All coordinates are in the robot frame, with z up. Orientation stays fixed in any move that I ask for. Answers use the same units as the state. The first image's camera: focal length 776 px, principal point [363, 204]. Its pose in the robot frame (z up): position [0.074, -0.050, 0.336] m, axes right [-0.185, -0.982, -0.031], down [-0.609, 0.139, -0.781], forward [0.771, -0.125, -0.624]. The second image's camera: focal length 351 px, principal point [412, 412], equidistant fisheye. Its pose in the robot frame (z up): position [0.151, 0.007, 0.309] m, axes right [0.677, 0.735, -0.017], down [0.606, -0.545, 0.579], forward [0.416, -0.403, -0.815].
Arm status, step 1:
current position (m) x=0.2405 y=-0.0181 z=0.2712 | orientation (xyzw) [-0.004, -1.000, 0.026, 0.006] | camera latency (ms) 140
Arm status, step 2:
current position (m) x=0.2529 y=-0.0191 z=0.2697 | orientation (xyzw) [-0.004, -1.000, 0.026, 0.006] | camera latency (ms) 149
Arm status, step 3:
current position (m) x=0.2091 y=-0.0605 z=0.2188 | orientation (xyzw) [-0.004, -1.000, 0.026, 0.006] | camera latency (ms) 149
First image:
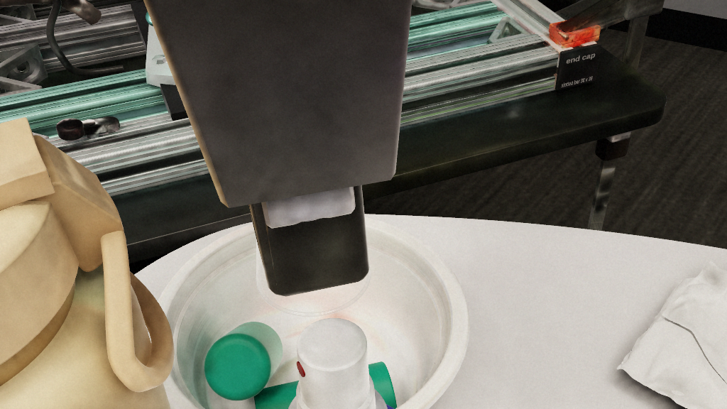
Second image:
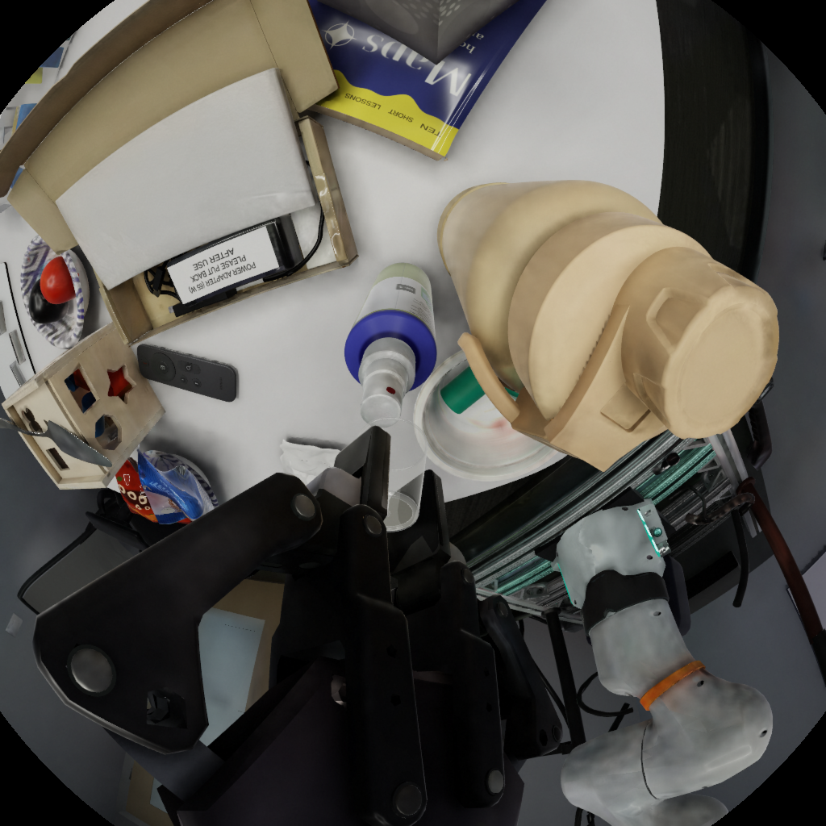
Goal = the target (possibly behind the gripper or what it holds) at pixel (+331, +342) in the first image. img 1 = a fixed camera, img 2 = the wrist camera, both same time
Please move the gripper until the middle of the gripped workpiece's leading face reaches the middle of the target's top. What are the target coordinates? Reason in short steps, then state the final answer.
Now at x=0.2091 y=-0.0605 z=0.2188
Move by x=-0.0062 y=-0.0024 z=-0.0175
x: 0.2091 - 0.0062 = 0.2029
y: -0.0605 - 0.0024 = -0.0629
z: 0.2188 - 0.0175 = 0.2013
Answer: x=0.2029 y=-0.0629 z=0.2013
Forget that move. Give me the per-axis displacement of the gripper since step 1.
x=-0.0314 y=-0.0424 z=-0.0524
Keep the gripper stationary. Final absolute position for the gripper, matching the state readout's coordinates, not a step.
x=0.2091 y=-0.0605 z=0.2188
